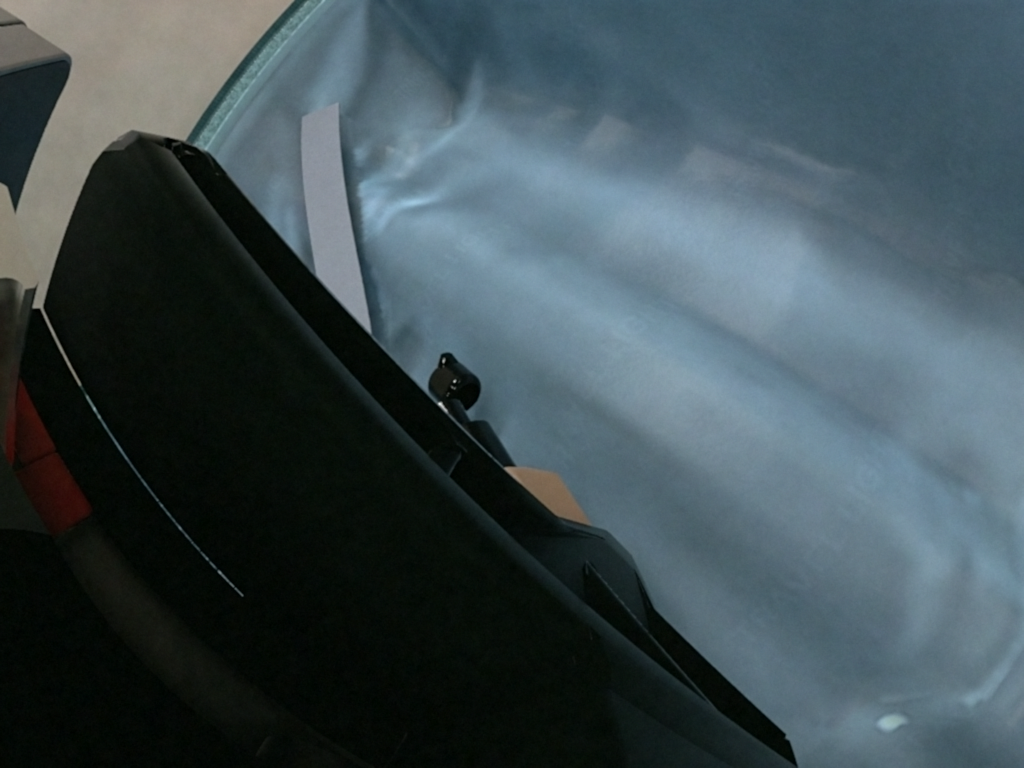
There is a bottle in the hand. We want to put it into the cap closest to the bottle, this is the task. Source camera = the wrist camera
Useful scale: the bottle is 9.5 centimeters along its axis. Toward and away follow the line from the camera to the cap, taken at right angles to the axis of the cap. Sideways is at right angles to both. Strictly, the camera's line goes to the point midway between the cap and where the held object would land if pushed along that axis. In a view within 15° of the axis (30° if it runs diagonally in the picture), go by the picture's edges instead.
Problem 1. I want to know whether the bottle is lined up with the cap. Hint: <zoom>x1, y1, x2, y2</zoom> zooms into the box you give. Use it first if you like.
<zoom>340, 310, 520, 490</zoom>
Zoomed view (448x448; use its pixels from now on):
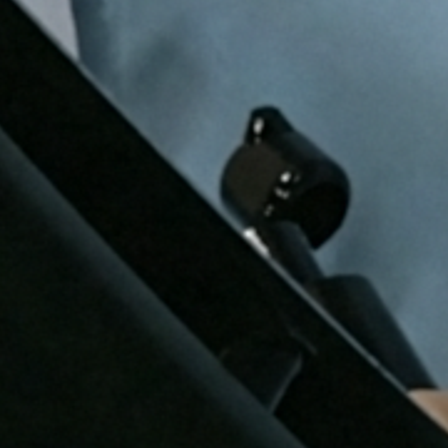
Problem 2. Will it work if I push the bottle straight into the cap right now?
Not yet. Swing the bottle's back end 13° up in the image and 11° towards the camera, pivoting on its leading end. Shift the bottle 0.008 m up in the image and 0.009 m away from the camera. Then slide it straight in.
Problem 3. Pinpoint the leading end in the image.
(256, 251)
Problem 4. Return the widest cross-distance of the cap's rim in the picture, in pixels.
86
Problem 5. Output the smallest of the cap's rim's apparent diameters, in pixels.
53
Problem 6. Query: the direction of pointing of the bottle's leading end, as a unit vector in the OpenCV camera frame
[-0.51, -0.75, 0.42]
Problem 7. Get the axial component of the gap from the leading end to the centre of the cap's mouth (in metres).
0.005
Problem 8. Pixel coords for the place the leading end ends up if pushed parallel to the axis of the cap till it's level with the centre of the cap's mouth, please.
(236, 230)
